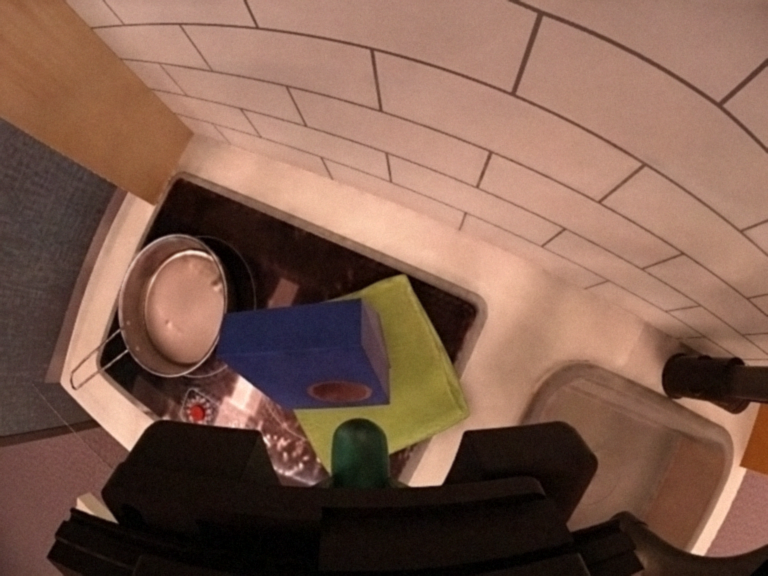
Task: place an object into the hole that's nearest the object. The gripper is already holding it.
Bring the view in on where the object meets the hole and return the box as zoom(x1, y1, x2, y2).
zoom(260, 330, 440, 510)
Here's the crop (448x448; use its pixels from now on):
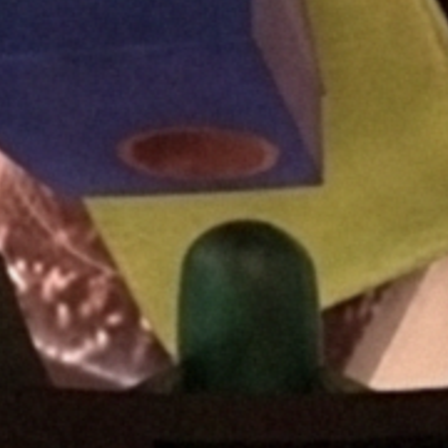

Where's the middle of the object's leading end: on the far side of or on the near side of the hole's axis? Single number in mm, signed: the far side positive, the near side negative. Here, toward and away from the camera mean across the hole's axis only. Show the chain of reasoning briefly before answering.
Leading end at (246, 221), hole at (198, 155)
Gap along the axis ≈ 14.3 mm
Pushed straight in, it lands at (246, 151)
Its miss has a component of 4.9 px to the near side
Scale that way ≈ 1.66 px/mm
Offset = 4.9 / 1.66 = 3.0 mm
Answer: -3.0
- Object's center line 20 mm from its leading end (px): (246, 323)
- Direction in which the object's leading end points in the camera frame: [-0.02, -0.81, 0.59]
